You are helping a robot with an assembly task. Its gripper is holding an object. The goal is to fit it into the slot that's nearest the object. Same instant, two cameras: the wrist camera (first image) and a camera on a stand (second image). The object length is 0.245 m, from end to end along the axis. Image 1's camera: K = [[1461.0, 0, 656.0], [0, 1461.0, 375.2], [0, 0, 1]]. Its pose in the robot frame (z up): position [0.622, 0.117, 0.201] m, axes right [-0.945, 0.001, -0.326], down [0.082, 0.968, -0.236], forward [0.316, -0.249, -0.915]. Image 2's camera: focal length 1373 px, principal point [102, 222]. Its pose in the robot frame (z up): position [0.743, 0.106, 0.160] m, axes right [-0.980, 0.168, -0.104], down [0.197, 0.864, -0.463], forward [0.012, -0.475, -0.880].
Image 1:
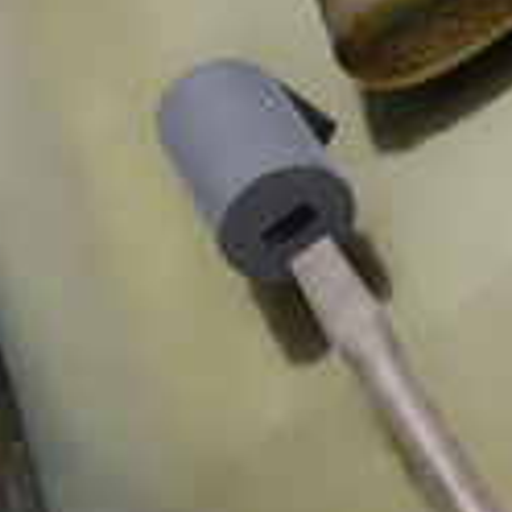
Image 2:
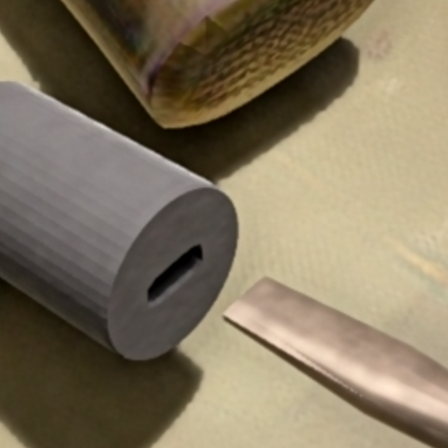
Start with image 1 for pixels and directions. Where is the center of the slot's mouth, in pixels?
[289, 226]
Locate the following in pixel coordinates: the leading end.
[310, 251]
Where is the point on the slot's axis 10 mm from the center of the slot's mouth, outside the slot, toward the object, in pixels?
[313, 265]
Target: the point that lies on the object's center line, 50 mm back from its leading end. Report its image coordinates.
[454, 481]
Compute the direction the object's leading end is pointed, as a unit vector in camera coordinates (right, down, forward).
[-0.50, -0.61, 0.62]
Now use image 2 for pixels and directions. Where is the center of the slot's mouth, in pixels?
[175, 275]
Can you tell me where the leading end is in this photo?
[244, 298]
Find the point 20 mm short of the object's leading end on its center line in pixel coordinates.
[406, 390]
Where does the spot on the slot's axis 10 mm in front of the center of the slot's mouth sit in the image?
[246, 317]
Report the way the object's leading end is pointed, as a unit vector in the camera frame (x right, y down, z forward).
[-0.70, -0.40, 0.59]
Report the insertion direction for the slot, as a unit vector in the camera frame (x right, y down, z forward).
[-0.70, -0.41, 0.58]
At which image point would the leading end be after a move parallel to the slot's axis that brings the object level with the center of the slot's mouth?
[178, 258]
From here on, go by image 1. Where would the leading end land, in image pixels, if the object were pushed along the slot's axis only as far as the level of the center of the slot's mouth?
[287, 215]
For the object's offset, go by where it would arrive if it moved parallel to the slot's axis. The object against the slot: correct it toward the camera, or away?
away
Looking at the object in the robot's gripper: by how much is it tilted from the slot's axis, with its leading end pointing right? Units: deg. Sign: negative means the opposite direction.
0
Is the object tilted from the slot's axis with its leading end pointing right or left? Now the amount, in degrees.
0°
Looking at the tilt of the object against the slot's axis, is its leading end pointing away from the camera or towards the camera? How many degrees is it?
away, 1°
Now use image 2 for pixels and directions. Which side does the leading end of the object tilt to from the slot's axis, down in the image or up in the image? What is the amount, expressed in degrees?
down, 1°
